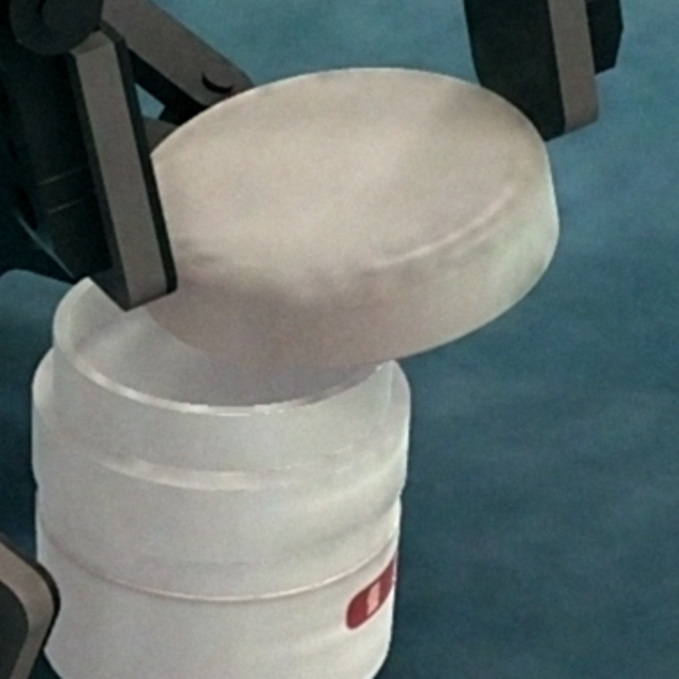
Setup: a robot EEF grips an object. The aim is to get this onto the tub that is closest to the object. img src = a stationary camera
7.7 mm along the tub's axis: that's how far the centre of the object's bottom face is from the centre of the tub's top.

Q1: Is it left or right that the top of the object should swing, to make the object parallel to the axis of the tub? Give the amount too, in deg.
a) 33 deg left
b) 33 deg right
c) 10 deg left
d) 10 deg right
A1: d

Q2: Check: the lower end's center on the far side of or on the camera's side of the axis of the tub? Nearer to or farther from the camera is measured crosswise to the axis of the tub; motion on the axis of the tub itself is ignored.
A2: far side

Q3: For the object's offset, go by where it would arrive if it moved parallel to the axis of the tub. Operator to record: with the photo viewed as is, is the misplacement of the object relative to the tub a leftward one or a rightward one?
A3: Rightward

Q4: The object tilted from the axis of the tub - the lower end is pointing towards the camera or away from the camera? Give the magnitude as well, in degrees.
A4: away, 4 deg

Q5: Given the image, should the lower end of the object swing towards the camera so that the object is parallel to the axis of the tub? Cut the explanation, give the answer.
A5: yes
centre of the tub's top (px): [223, 326]
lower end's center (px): [346, 250]
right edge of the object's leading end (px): [559, 227]
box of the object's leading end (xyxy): [136, 137, 558, 371]
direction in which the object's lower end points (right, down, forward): [0.13, 0.78, 0.61]
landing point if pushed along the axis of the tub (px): [343, 302]
